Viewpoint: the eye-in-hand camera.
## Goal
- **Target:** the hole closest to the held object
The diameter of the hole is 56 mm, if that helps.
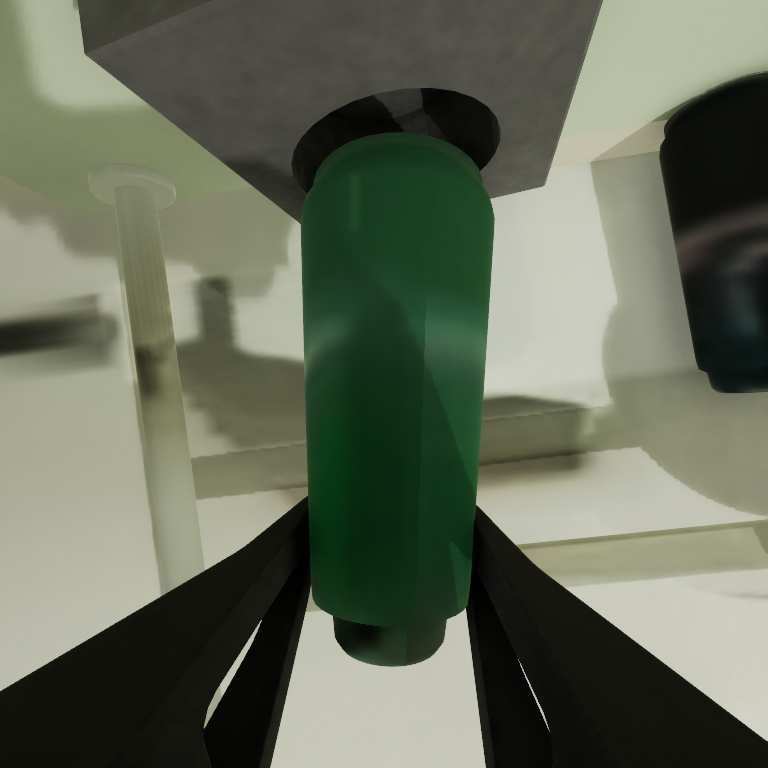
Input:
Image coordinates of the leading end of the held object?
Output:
(397,196)
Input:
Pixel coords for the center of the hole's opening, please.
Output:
(395,163)
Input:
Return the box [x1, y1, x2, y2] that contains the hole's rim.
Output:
[292, 88, 499, 209]
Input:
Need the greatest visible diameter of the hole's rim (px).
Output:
212 px
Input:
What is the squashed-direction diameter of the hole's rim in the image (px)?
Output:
116 px
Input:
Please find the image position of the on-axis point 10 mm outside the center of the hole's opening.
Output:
(400,199)
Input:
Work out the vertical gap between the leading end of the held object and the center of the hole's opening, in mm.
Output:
5 mm
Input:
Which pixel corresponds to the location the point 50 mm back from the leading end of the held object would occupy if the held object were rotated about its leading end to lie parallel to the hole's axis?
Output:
(419,364)
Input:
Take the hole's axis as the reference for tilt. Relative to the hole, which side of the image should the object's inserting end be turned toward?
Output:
Left
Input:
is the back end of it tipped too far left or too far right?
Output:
left
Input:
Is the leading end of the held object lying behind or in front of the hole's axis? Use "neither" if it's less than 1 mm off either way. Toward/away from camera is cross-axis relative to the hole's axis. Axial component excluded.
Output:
behind
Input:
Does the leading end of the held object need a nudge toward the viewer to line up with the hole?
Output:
yes
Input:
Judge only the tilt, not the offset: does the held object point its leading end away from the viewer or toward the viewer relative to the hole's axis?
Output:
away
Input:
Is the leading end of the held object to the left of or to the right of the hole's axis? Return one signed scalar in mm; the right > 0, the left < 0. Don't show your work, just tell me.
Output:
-1
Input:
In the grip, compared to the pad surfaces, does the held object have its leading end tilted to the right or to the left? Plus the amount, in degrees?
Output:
left, 1 degree
